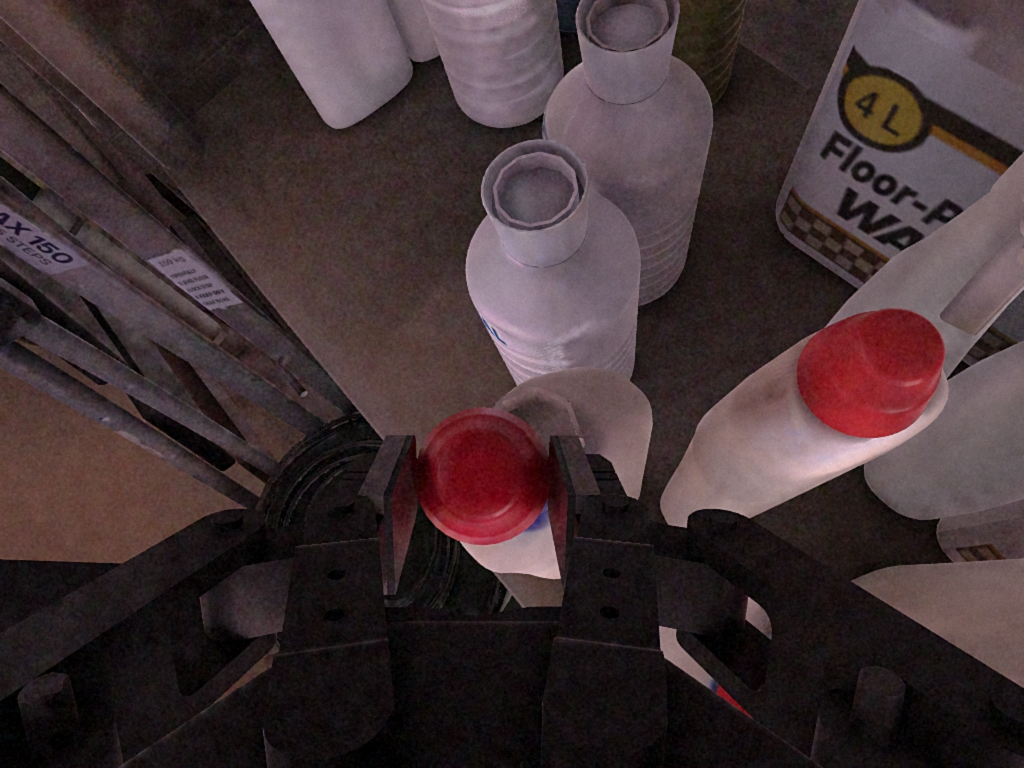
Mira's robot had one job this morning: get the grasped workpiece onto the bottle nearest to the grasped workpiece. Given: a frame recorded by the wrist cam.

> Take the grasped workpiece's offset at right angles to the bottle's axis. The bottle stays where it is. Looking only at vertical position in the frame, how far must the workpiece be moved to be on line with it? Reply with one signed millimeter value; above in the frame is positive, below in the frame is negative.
+14 mm
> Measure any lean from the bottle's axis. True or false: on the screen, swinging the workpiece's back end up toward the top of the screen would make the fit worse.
False
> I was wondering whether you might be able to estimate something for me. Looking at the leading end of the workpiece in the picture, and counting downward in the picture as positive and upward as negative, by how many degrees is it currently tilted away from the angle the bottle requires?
-9°
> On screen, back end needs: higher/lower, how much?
Higher, 9°
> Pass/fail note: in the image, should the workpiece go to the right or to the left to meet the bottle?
To the right
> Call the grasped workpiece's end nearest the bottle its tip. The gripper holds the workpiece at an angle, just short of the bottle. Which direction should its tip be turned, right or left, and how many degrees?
Right, 10 degrees
